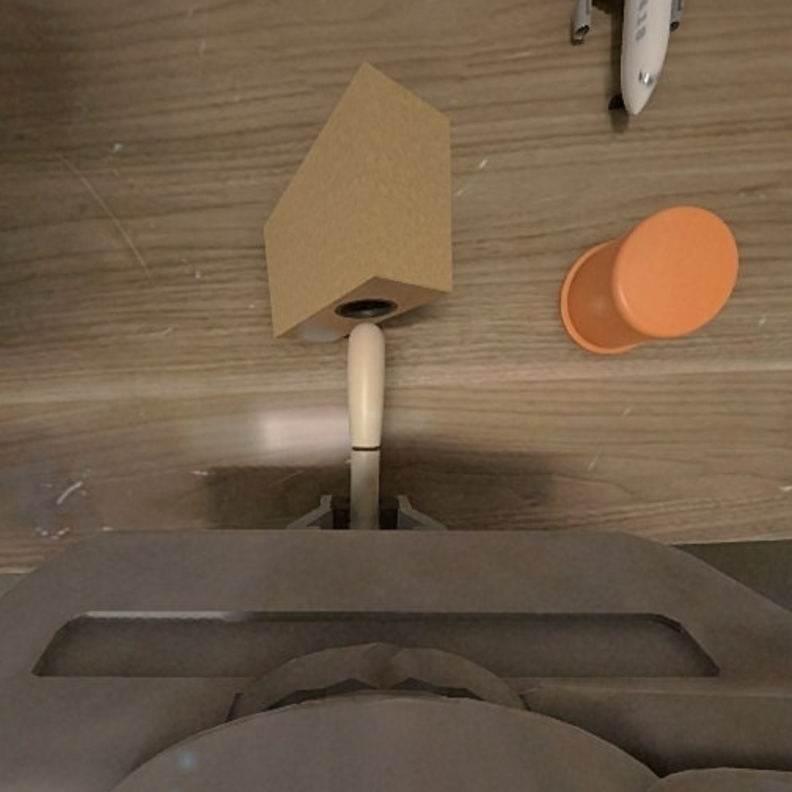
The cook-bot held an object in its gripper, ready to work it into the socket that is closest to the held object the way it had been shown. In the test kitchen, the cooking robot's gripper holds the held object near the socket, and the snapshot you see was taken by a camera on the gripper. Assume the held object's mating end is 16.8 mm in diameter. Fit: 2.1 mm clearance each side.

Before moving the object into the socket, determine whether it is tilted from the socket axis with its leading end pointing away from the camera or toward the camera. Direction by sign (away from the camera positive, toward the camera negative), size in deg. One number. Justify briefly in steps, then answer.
If it were straight, the object would be seen about 76° from end-on
It's seen about 78° from end-on
Its tail end leans 78 - 76 = 2° away from the camera, so its leading end points toward the camera
=> -2
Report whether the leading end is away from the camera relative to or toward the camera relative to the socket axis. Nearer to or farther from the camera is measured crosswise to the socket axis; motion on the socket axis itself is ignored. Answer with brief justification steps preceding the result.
Leading end at (366, 323), socket at (366, 309)
Gap along the axis ≈ 1.6 mm
Pushed straight in, it lands at (366, 319)
Its miss has a component of 9.7 px away from the camera
Scale that way ≈ 0.68 px/mm
Offset = 9.7 / 0.68 = 14.3 mm
=> Away
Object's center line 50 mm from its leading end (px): (365, 435)
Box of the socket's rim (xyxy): [339, 300, 392, 317]
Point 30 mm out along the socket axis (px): (370, 386)
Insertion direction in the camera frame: [-0.06, -0.99, -0.15]
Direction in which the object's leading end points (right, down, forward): [0.01, -0.99, -0.17]
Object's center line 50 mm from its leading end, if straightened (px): (372, 435)
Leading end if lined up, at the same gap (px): (366, 313)
